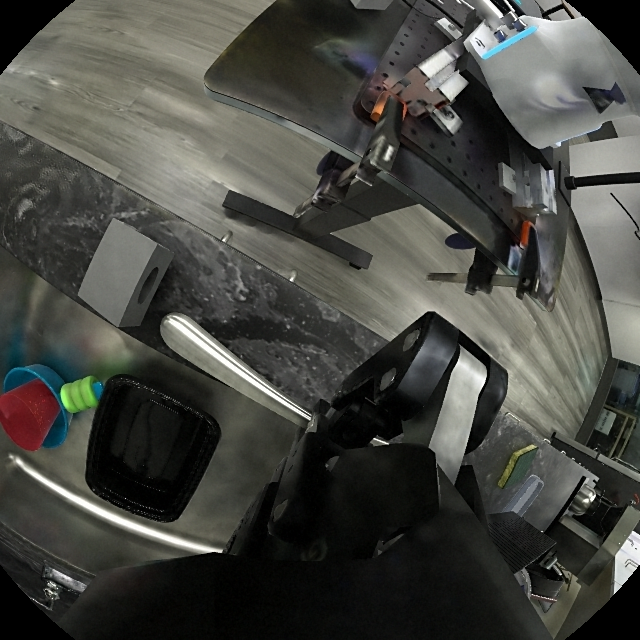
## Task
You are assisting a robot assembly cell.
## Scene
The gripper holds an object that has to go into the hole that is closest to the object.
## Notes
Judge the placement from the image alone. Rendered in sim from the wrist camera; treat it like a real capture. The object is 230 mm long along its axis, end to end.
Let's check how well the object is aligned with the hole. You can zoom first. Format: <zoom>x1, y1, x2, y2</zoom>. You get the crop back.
<zoom>80, 230, 270, 420</zoom>
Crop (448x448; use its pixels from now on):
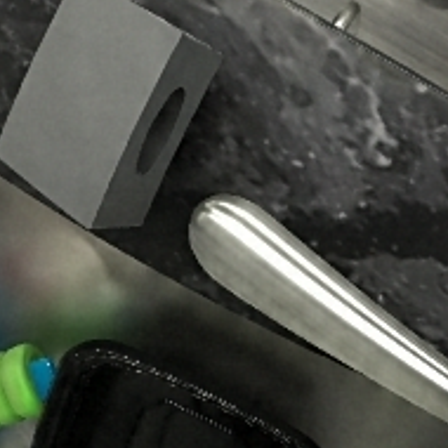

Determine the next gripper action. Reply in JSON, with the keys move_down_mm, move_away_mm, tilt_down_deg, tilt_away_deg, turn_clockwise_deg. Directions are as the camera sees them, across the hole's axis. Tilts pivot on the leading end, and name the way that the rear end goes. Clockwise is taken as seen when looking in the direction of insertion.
{"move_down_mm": -10.8, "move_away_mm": -11.6, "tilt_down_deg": -5, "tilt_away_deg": 0, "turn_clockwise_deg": 0}

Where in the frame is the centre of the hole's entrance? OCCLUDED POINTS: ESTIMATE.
[160, 132]

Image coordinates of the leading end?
[194, 210]

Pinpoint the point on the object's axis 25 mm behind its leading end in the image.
[274, 271]

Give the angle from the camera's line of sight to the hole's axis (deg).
60

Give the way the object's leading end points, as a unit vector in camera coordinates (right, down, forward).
[-0.83, -0.55, -0.06]

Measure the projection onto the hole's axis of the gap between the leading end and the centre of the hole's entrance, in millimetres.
13.0

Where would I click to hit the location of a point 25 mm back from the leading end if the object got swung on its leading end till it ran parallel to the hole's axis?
[278, 264]

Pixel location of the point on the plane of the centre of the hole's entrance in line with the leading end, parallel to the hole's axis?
[155, 184]
